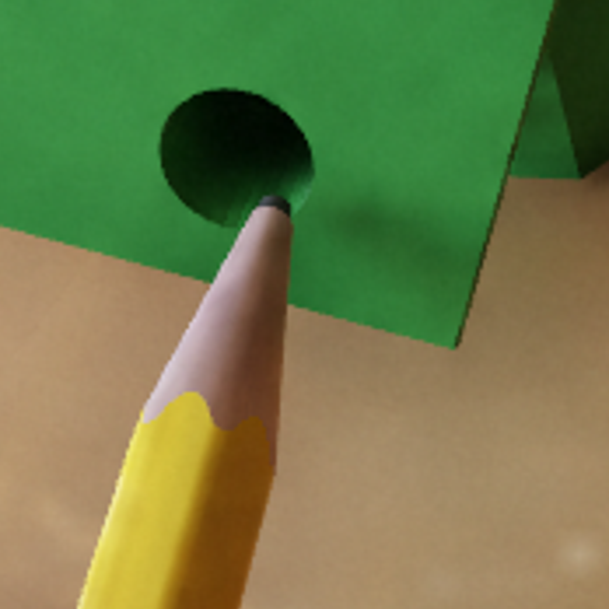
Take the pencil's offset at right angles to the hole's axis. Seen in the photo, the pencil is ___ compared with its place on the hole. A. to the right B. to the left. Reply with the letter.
A

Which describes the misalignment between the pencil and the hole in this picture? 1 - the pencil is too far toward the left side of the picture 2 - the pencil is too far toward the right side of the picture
2

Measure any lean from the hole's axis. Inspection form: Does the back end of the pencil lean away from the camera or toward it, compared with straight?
The back end leans 10° away from the camera.

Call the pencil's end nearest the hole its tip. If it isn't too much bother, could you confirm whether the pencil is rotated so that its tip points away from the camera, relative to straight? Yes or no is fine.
No

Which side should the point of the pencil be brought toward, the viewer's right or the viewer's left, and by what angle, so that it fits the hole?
The viewer's right, 4°

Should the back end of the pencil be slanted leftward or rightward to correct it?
It should be slanted leftward.
